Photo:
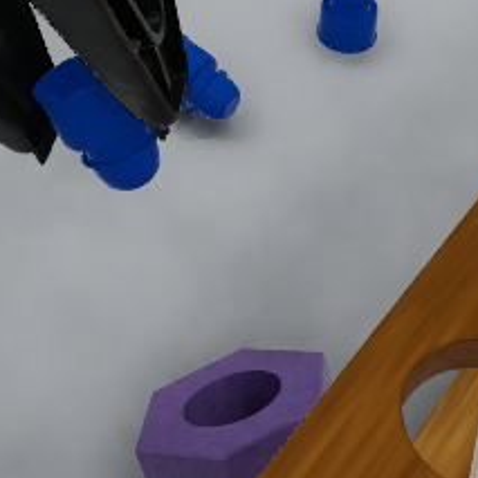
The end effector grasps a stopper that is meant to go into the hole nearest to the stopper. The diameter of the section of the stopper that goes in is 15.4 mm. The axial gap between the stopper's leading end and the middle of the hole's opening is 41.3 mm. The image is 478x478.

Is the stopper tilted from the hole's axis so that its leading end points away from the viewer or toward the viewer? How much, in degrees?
away, 11°
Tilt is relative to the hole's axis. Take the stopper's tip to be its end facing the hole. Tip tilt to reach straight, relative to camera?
11° toward the camera.
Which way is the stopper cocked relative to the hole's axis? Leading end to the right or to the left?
right
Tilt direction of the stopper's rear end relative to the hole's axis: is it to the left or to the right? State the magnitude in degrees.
left, 6°
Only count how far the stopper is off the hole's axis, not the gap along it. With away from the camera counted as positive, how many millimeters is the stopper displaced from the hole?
5 mm
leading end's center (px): (136, 179)
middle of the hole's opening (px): (232, 397)
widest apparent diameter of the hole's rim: 103 px
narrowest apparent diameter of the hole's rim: 47 px
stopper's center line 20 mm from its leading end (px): (83, 71)
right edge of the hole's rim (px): (280, 379)
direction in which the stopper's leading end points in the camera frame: [0.27, 0.77, 0.57]
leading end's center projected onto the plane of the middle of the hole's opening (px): (213, 392)
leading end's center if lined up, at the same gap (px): (155, 180)
